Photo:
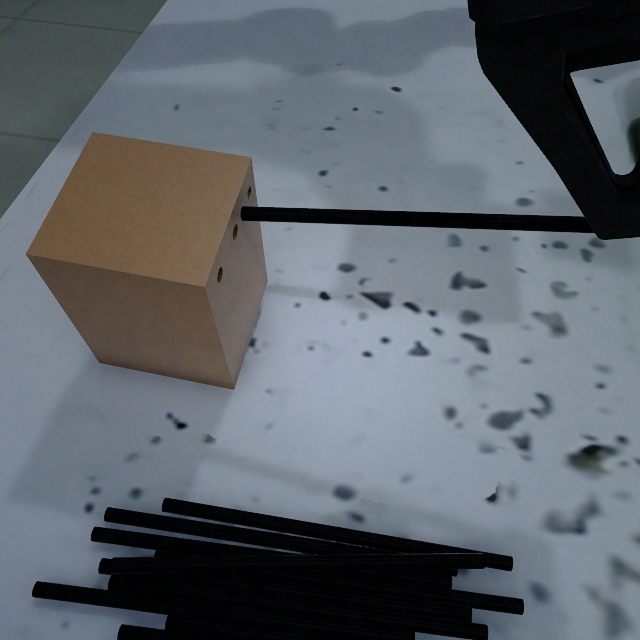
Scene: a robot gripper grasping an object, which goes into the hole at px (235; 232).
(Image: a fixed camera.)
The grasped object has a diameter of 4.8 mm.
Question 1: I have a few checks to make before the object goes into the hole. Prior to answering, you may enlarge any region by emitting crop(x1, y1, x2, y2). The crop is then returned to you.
crop(220, 130, 360, 270)
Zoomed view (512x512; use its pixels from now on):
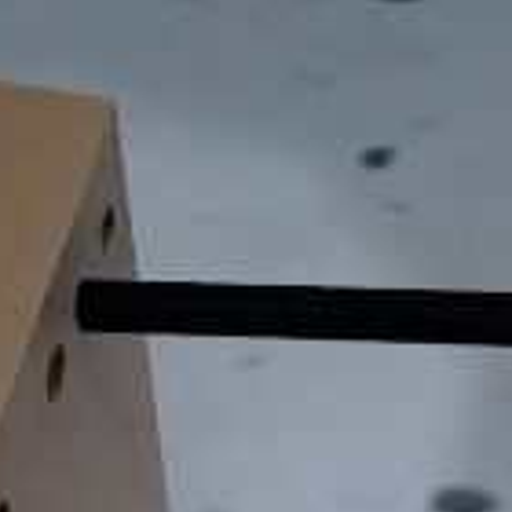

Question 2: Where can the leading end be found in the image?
[83, 305]

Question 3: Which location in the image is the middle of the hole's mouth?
[55, 374]

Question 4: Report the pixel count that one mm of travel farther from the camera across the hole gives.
2.8

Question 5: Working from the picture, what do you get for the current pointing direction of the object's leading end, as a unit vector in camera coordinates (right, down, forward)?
[-0.98, -0.07, 0.21]

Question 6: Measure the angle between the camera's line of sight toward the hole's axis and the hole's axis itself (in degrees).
75 degrees

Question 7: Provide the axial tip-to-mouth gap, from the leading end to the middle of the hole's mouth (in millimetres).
2.1 mm

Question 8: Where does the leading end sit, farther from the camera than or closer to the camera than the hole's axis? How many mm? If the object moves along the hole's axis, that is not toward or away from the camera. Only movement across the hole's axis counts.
Closer, 1.9 mm

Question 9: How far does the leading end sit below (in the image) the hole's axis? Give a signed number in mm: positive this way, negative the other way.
-6.5

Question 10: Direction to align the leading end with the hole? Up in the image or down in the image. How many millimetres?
Down, 6.5 mm

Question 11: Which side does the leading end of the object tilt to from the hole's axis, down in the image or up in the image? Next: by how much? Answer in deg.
Down, 7 degrees

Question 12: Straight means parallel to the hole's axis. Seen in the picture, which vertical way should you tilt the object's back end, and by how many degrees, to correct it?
Down, 7°

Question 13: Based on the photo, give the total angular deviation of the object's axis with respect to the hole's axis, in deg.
9 degrees
